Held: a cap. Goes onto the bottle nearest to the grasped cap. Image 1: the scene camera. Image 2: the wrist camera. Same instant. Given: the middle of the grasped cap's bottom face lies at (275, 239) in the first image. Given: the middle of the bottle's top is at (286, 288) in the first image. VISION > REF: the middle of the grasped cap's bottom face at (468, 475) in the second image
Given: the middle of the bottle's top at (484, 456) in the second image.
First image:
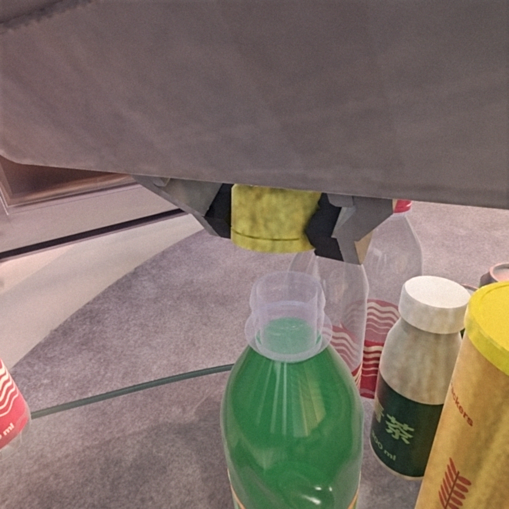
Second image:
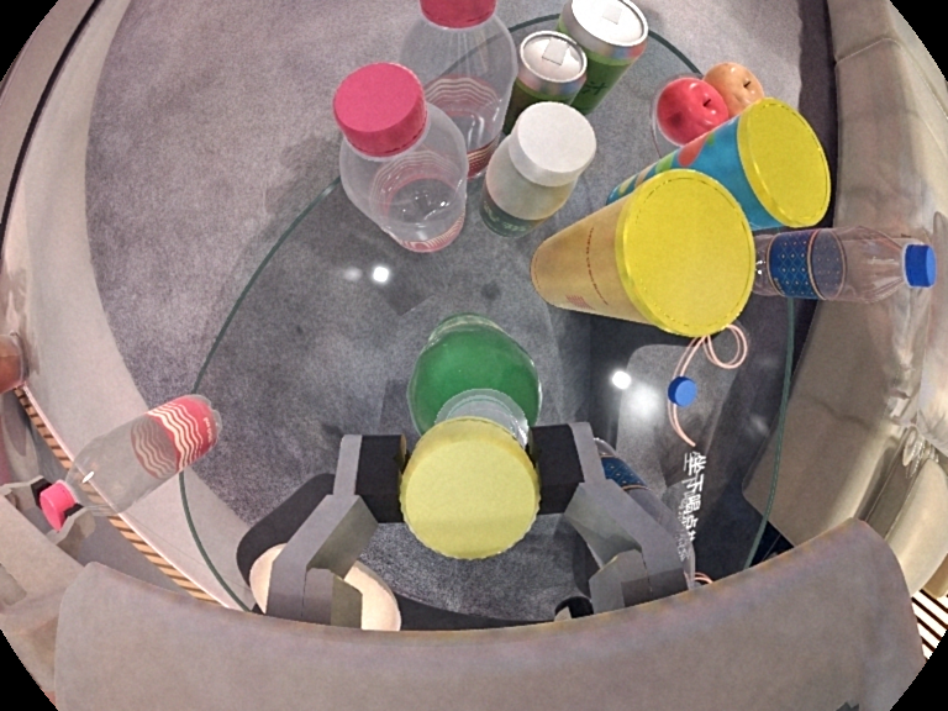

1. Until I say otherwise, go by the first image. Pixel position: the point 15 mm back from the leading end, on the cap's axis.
(277, 195)
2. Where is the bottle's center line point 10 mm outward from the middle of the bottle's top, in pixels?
(285, 263)
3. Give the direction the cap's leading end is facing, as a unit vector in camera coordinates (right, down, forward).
[-0.02, 0.95, 0.32]
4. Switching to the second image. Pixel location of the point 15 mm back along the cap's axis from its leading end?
(470, 496)
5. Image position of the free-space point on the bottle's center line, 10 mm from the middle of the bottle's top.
(486, 471)
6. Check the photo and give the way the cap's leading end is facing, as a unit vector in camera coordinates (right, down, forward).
[-0.03, 0.00, 1.00]
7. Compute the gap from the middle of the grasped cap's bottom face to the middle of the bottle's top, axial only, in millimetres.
17 mm
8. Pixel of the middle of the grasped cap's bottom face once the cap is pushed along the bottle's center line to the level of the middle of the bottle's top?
(466, 448)
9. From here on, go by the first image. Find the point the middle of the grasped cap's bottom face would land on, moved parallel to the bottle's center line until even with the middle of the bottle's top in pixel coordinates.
(277, 281)
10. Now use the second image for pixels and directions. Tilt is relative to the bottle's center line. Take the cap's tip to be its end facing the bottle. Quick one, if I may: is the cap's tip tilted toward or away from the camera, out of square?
Away
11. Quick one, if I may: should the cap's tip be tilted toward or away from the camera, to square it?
Toward
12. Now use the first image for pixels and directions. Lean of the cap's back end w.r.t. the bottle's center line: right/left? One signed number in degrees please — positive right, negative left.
5
